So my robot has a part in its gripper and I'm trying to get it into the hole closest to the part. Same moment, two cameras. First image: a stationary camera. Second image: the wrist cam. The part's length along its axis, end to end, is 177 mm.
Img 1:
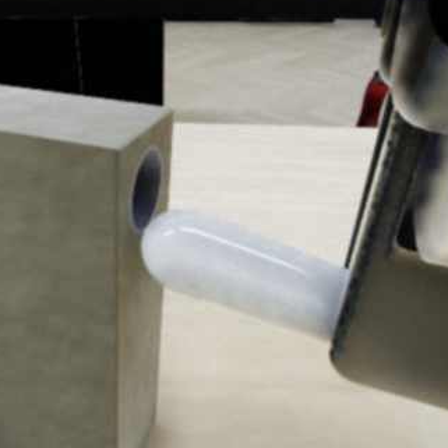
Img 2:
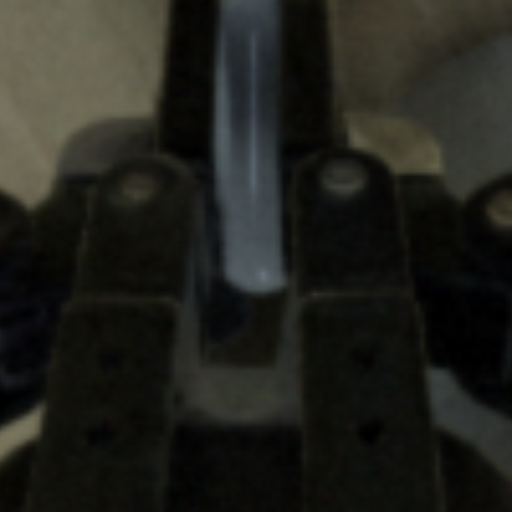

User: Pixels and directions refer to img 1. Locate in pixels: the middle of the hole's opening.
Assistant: (147, 190)

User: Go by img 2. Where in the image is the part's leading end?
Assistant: (259, 285)

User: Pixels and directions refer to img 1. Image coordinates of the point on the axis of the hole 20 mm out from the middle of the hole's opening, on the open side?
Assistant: (265, 211)

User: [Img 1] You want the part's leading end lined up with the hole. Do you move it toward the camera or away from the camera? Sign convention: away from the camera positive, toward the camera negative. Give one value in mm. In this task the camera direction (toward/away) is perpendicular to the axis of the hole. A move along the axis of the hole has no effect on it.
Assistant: 6.0

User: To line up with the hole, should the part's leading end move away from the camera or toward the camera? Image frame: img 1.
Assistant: away

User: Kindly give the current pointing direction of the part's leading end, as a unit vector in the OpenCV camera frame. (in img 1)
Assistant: [-0.92, -0.33, 0.22]

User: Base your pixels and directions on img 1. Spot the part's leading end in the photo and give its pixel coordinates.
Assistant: (145, 234)

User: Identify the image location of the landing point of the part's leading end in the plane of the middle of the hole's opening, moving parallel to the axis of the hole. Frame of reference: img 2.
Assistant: (260, 298)

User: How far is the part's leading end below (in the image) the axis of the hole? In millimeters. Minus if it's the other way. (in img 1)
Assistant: 7.1

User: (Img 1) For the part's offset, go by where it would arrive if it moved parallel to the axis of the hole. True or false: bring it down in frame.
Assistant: False

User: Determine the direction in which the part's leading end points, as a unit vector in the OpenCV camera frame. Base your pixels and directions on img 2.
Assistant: [0.03, 0.89, 0.46]

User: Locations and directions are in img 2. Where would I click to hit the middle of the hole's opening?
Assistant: (202, 313)

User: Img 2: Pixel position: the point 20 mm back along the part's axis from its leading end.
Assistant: (257, 176)

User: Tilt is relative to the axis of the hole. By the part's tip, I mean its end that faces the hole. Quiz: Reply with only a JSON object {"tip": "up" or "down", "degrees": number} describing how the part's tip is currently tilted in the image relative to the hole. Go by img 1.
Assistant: {"tip": "up", "degrees": 8.6}

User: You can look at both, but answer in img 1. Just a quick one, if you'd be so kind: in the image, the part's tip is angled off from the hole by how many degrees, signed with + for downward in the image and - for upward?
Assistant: -8.6°

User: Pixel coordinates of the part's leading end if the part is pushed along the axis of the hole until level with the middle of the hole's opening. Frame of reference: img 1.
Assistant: (128, 230)

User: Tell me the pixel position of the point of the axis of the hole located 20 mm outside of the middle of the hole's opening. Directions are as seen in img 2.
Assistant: (185, 217)

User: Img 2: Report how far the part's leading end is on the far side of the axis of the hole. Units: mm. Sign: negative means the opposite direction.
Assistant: 1.2

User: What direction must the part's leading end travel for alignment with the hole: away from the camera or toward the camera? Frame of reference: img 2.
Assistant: toward
